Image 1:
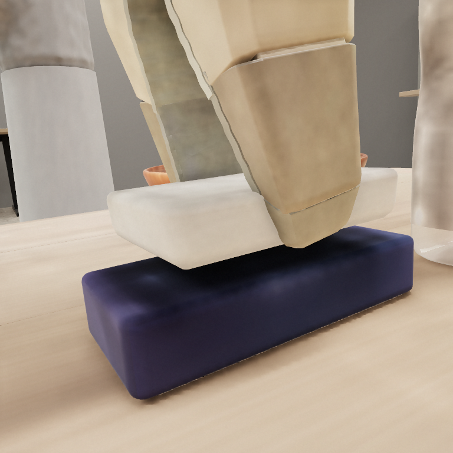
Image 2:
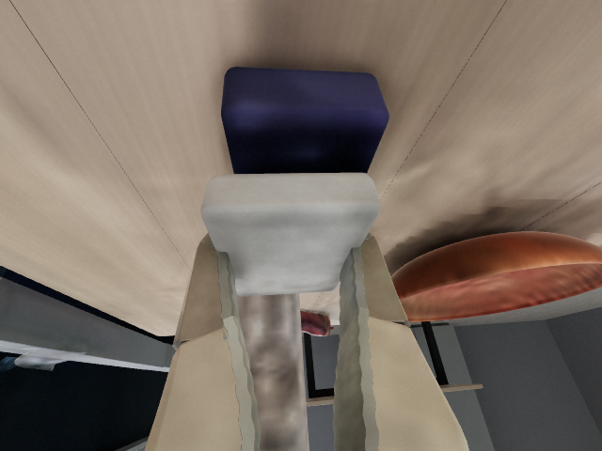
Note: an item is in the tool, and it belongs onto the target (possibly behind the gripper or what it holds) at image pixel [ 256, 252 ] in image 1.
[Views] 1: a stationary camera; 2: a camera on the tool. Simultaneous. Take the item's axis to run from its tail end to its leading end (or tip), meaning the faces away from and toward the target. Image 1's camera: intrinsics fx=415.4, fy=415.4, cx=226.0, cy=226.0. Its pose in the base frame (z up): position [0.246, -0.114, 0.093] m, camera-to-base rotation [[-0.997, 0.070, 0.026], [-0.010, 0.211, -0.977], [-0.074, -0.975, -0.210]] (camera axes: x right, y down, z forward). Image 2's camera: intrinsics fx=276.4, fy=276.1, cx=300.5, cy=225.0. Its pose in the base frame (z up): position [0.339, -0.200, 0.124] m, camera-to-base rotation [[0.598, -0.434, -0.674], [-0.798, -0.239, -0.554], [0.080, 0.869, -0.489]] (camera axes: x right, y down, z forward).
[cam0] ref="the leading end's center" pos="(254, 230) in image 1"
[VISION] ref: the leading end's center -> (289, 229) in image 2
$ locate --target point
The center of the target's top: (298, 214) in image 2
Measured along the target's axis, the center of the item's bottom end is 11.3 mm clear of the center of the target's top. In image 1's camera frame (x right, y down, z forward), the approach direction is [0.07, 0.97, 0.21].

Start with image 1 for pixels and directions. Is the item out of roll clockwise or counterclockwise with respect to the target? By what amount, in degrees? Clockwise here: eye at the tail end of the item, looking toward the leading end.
0.3 degrees clockwise
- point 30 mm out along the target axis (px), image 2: (303, 266)
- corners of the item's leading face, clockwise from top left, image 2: (216, 171), (365, 169), (328, 260), (243, 265)
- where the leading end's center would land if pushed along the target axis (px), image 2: (287, 210)
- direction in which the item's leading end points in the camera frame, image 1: [0.08, 0.97, 0.21]
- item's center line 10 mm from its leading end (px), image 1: (253, 205)
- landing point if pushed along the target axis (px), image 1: (256, 258)
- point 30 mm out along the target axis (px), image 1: (252, 181)
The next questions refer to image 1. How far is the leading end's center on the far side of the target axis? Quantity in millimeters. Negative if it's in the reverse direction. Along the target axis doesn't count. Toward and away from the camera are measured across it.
-7.5
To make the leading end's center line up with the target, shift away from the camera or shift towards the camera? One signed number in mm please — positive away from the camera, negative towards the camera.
7.5
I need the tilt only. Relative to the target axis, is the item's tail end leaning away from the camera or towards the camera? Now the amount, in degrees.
0.3 degrees towards
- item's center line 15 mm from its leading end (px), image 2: (290, 256)
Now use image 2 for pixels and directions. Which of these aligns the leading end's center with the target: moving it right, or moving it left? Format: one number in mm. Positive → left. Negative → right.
-5.6
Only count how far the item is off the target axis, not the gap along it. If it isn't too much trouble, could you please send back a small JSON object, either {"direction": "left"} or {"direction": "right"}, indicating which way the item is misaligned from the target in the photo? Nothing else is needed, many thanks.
{"direction": "left"}
